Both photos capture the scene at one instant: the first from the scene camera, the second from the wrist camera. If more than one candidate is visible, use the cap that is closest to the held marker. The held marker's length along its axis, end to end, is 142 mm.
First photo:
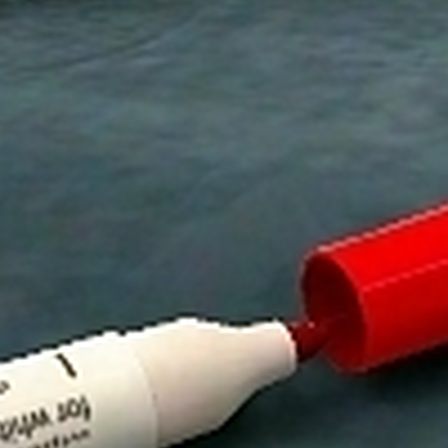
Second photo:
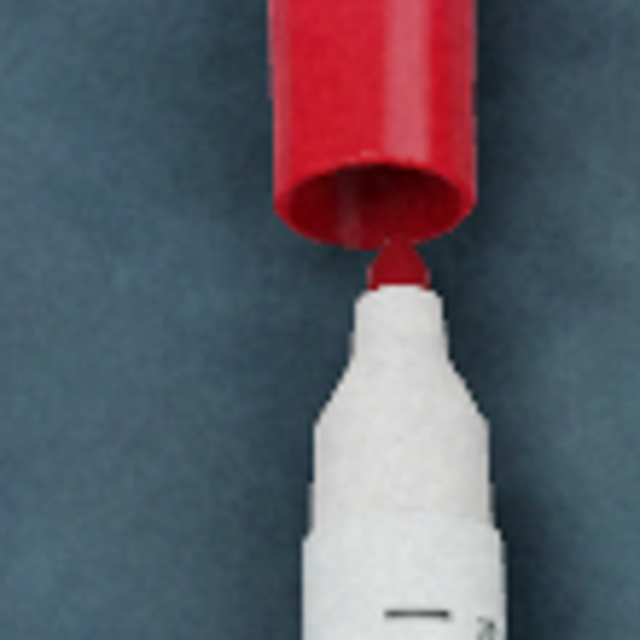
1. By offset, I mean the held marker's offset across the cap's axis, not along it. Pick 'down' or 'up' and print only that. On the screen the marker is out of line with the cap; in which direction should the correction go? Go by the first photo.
up
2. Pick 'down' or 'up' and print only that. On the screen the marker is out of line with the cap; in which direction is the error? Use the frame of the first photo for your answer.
down
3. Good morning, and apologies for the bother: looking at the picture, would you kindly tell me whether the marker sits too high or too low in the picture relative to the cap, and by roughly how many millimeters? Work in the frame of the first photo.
Too low, by 2 mm
